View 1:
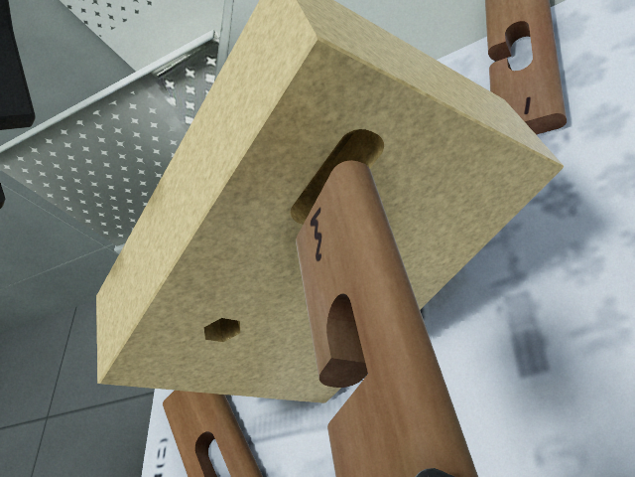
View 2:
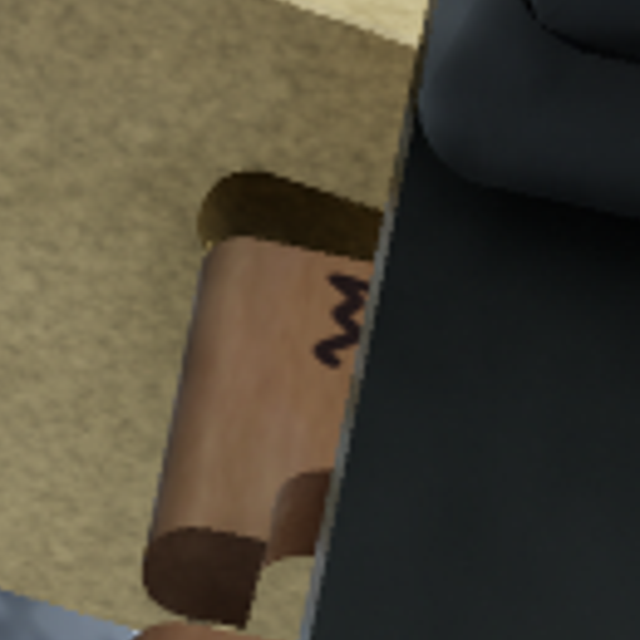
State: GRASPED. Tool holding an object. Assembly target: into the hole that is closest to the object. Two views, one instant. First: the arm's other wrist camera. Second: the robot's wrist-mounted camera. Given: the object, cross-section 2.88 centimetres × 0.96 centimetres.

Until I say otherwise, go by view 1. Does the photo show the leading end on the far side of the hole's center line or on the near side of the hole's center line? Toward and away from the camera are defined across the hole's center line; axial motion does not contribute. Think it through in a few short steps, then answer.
View 1: leading end at (332, 209), hole at (335, 180)
View 2: leading end at (355, 304), hole at (360, 256)
Let g be the gap along the axis, d the offset away from view 1's camera, and s the offset to the right in view 1
s ≈ -3.7 mm
In view 1 it looks 5.8 mm out along the axis: 0.69 g + 0.72 d + 0.01 s = 5.8
In view 2 it looks 0.1 mm across the axis (right is positive): -0.8 d + 0.6 s = 0.1
Solving: g = 11.5 mm, d = -2.9 mm
=> Near side
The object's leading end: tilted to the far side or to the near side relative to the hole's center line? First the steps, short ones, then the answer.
Leading end at (332, 209)
50 mm back along its center line: (378, 395)
If it were straight, that would be at (411, 395)
The difference has a component of 10.8 px to the near side
At about 2.52 px/mm, that's 10.8 / 2.52 = 4.3 mm
Its back end leans asin(4.3 / 50) = 5° that way, so its leading end points to the far side
=> Far side
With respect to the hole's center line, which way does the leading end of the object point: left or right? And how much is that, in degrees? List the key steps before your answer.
Leading end at (332, 209)
50 mm back along its center line: (378, 395)
If it were straight, that would be at (411, 395)
The difference has a component of 29.0 px left
At about 5.68 px/mm, that's 29.0 / 5.68 = 5.1 mm
Its back end leans asin(5.1 / 50) = 6° that way, so its leading end points right
=> 6 degrees right
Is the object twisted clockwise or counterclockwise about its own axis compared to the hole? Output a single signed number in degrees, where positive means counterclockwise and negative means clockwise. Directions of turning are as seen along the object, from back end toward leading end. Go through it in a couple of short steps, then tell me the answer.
Across its leading end, its midline runs from (313, 204) to (350, 214)
Matched to the hole, that would run from (315, 202) to (348, 216)
So it's rolled about 9° counterclockwise
=> 9
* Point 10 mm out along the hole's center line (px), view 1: (347, 206)
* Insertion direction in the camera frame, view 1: [-0.27, -0.70, 0.67]
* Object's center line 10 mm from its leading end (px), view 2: (347, 371)
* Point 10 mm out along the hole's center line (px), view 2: (351, 329)
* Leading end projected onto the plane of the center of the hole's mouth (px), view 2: (365, 220)
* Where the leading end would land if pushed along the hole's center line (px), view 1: (319, 179)
